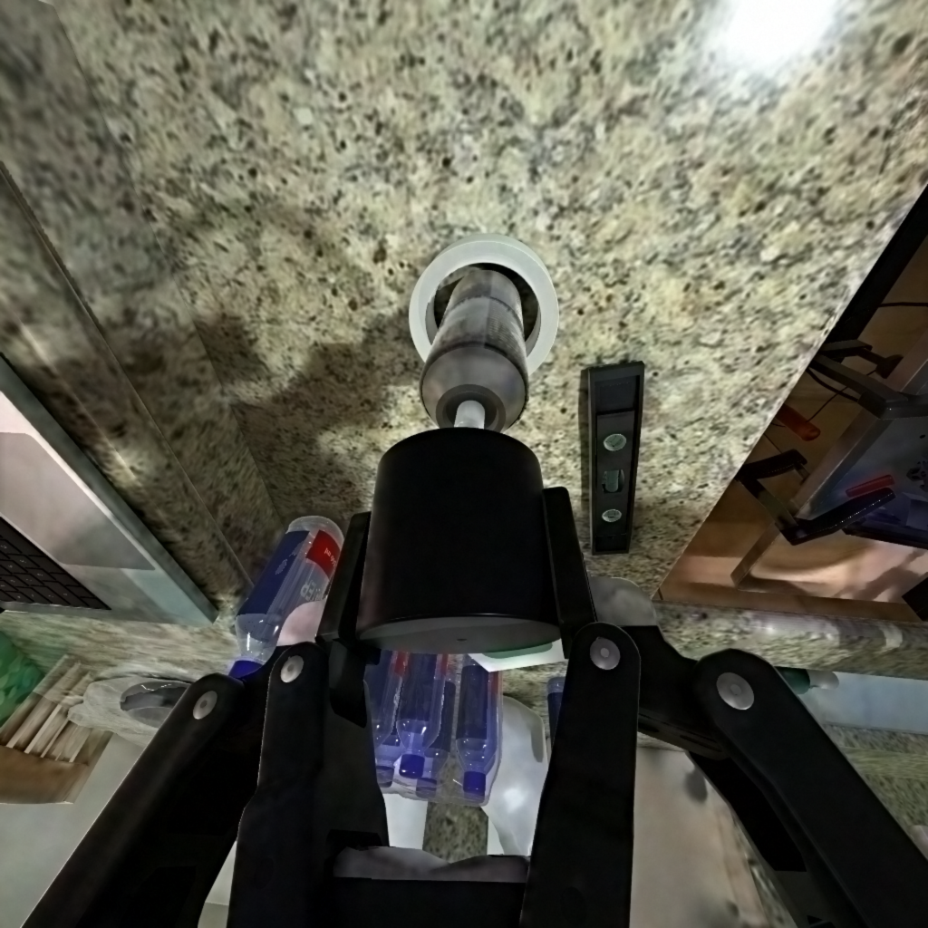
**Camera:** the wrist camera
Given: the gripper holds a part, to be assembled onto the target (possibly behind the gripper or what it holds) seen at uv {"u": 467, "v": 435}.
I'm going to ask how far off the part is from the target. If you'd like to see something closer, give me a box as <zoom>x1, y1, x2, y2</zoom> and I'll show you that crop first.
<zoom>310, 350, 570, 610</zoom>
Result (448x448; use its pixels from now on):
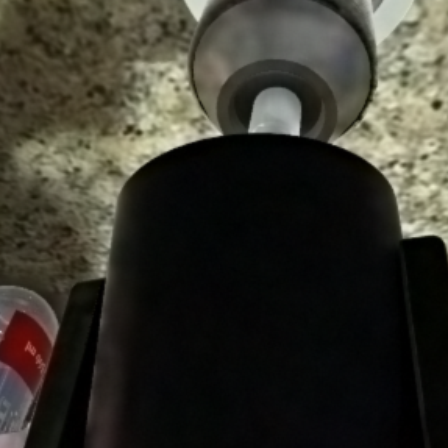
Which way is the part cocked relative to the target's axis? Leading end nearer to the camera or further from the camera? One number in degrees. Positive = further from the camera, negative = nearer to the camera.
-15
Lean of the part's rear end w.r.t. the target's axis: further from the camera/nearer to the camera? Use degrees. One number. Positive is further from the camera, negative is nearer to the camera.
15
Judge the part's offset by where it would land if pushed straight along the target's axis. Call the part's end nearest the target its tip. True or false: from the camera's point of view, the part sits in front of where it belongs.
True
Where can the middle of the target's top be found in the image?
[272, 147]
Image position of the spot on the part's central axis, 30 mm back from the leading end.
[260, 381]
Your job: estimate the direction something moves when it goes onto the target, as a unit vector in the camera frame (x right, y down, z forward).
[0.09, -0.64, 0.76]
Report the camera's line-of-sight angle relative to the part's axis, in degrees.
58 deg
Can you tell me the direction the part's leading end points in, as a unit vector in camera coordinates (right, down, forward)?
[-0.02, -0.82, 0.57]
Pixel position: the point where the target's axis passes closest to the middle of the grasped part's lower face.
[258, 244]
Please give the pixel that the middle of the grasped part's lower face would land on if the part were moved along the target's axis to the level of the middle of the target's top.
[271, 125]
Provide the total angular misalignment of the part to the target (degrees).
17 deg
